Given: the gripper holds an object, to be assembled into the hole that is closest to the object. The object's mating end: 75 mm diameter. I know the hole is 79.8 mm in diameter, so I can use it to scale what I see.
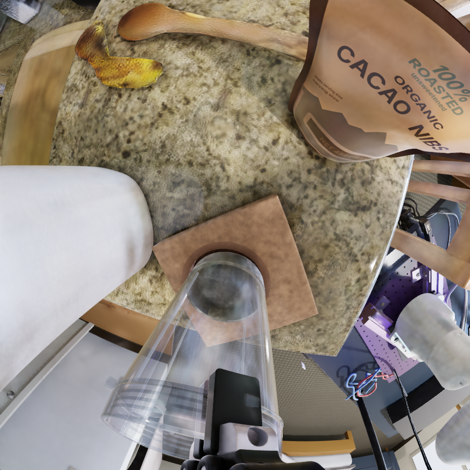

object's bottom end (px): (227, 281)
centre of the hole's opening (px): (225, 284)
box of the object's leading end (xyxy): [193, 251, 262, 306]
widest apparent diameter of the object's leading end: 70 px
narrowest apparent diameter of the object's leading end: 55 px
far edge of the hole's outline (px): (216, 314)
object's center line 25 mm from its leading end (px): (223, 298)
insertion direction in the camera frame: [0.09, -0.25, 0.97]
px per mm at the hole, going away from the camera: 0.8
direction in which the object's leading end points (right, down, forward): [0.11, -0.43, 0.89]
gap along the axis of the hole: 9.6 mm
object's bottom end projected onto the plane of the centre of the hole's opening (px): (228, 277)
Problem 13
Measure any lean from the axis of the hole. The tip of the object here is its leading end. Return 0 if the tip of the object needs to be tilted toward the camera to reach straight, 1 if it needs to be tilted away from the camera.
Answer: 1
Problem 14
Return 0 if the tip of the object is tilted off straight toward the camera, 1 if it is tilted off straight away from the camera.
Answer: 0
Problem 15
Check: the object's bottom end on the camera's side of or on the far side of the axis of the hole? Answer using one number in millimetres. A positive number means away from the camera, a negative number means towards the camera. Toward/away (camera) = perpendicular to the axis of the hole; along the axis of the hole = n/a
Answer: -9.5
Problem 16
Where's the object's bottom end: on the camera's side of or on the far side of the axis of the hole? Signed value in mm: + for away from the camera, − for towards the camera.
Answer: -9.5
